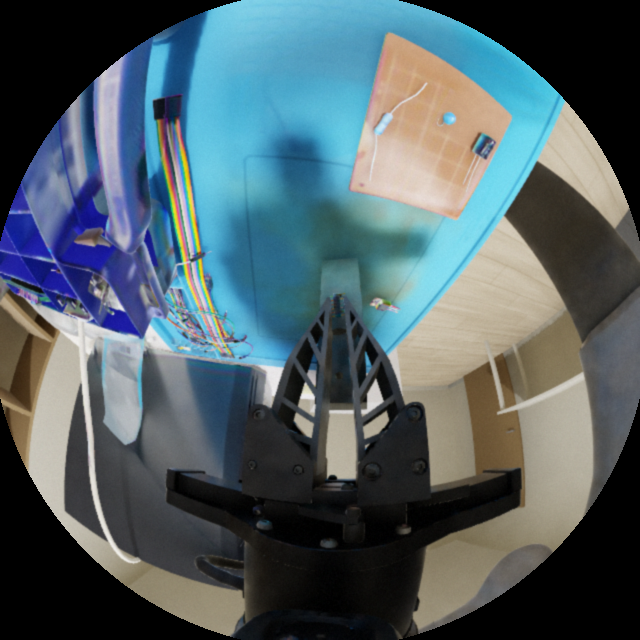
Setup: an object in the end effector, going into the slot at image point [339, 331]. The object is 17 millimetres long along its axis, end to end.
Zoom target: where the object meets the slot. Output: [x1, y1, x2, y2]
[290, 260, 390, 360]
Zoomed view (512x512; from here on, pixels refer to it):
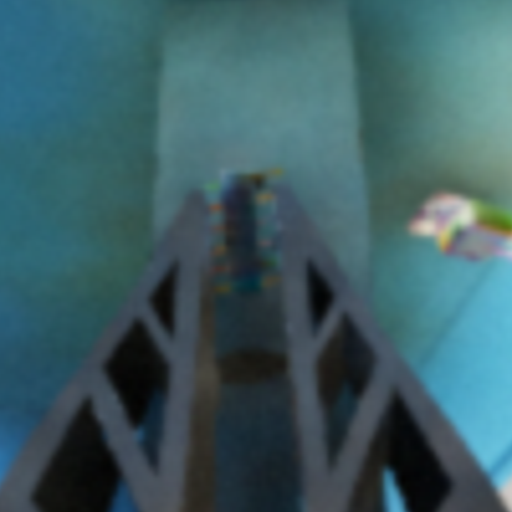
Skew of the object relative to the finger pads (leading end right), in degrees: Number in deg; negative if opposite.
-2
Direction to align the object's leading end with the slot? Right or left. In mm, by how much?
1.6 mm left
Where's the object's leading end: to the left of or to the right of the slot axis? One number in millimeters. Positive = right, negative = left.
1.6
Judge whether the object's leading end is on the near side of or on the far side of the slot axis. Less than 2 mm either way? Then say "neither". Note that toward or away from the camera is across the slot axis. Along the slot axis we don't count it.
Far side
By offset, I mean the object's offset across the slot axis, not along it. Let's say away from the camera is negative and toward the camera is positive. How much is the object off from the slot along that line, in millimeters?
-9.0 mm
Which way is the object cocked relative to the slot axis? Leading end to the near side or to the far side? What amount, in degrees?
7° to the near side
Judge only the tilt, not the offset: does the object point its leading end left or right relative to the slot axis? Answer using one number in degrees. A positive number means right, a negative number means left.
-5
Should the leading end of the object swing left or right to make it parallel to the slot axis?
Right
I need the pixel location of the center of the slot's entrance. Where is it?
[252, 366]
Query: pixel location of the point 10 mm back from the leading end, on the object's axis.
[247, 225]
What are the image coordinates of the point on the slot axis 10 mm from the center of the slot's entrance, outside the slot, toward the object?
[241, 316]
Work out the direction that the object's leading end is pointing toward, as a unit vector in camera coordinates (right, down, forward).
[0.11, 0.65, 0.75]
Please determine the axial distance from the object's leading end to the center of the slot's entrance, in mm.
0.8
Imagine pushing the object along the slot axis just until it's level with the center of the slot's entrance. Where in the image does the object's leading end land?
[252, 293]
